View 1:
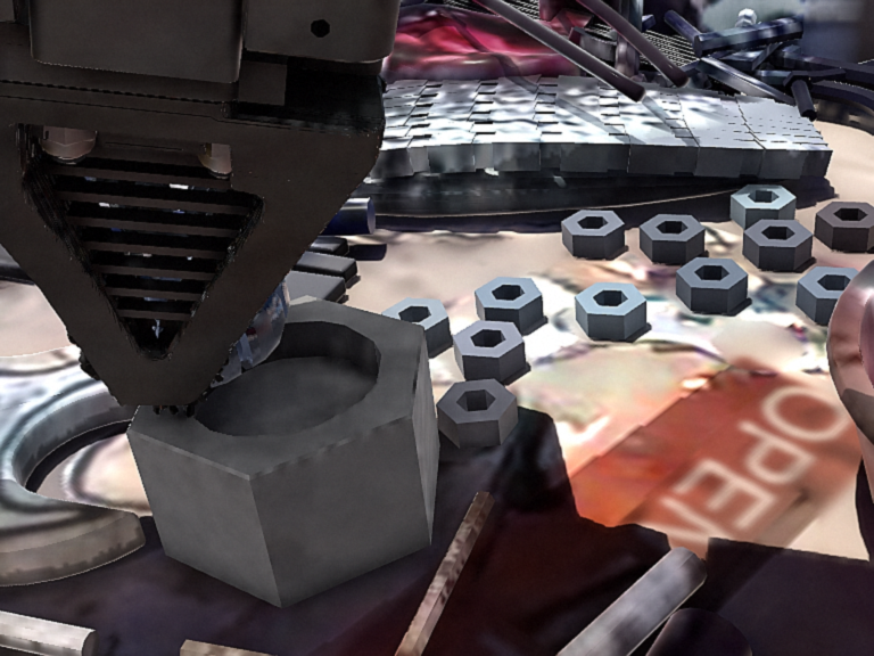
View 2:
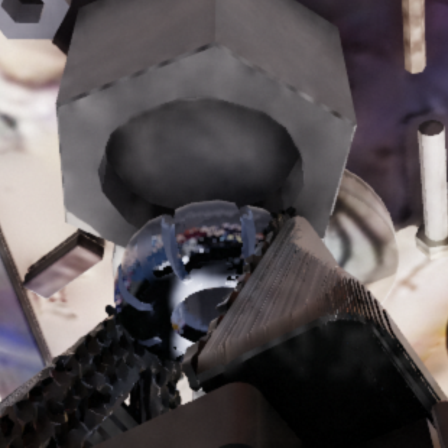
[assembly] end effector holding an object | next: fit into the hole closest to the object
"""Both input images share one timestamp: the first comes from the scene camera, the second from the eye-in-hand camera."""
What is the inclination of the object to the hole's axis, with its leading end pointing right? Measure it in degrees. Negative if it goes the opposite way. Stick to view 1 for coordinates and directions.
2
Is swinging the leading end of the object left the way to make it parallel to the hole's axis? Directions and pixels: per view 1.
Yes
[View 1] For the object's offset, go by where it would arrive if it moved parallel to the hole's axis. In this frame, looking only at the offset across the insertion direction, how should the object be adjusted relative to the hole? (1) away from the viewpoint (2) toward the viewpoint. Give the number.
2
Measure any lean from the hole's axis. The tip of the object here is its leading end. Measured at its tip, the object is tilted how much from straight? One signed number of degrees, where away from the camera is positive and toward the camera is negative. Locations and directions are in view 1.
+6°
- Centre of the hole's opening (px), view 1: [281, 374]
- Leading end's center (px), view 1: [199, 340]
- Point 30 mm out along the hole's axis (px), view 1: [252, 243]
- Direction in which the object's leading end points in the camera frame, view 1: [0.11, 0.78, 0.62]
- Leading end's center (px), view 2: [209, 258]
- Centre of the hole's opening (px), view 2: [202, 178]
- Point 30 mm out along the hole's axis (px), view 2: [199, 301]
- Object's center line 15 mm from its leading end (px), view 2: [216, 315]
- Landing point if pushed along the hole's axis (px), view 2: [210, 240]
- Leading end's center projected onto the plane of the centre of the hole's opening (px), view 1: [205, 360]
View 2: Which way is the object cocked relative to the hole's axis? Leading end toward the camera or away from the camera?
Away
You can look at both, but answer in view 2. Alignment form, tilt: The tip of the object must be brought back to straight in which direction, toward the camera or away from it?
The tip must be brought back 3° toward the camera.
